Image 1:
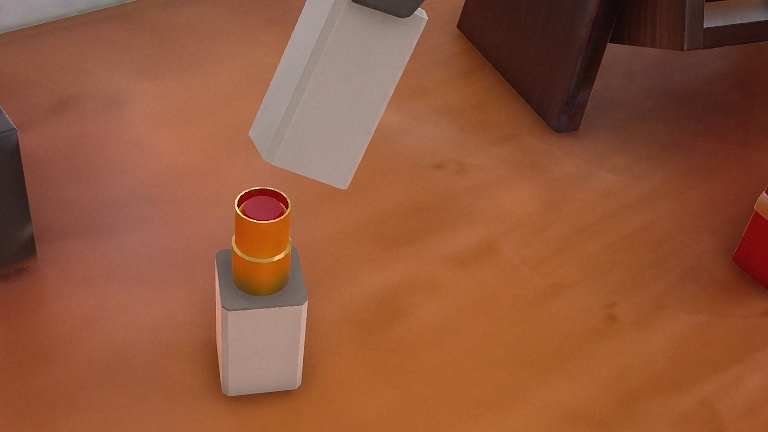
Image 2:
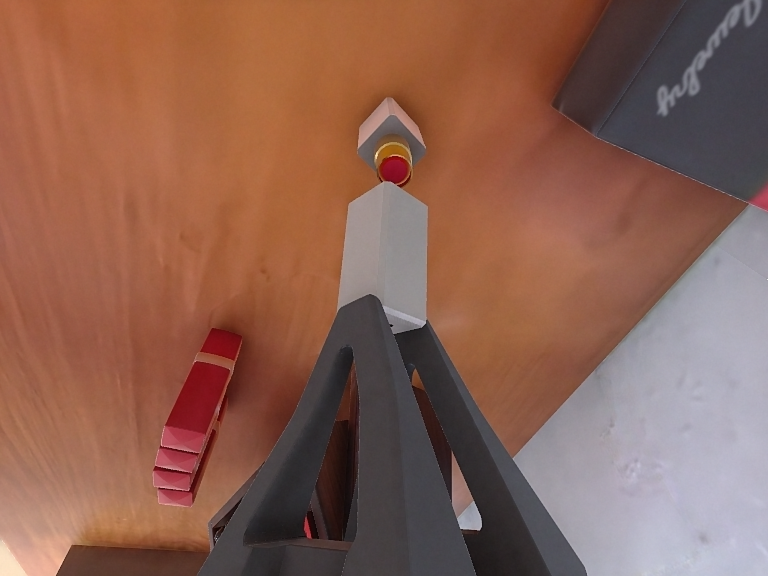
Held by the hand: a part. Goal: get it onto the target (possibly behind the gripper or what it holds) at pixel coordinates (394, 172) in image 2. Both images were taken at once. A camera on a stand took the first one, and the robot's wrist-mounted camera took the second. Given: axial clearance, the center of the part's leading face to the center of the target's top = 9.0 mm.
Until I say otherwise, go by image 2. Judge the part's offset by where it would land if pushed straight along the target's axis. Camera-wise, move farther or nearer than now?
Nearer
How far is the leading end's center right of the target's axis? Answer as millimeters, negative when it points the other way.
-3.7
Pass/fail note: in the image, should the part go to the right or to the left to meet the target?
To the right
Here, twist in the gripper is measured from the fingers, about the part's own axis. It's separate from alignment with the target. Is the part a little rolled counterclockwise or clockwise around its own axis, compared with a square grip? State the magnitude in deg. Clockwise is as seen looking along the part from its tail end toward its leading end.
3° counterclockwise
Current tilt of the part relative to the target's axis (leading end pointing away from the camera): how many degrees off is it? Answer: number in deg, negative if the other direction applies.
-30
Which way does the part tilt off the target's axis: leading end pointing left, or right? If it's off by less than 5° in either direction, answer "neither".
Right
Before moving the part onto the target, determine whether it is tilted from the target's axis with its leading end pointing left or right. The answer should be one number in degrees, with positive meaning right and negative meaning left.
8
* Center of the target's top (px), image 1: (263, 204)
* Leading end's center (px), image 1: (297, 160)
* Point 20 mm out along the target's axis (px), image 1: (265, 135)
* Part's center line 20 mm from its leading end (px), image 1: (332, 83)
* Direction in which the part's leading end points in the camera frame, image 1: [-0.43, 0.87, 0.24]
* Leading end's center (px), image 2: (388, 206)
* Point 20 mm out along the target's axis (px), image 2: (397, 195)
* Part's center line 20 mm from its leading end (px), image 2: (384, 256)
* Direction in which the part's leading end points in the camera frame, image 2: [0.06, -0.92, 0.39]
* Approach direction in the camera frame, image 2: [-0.03, -0.60, 0.80]
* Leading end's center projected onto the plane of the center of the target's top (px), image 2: (387, 196)
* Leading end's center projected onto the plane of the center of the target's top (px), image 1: (295, 190)
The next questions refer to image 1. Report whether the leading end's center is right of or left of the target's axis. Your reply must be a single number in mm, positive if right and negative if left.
7.5
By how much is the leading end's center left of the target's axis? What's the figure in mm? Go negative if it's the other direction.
-7.5
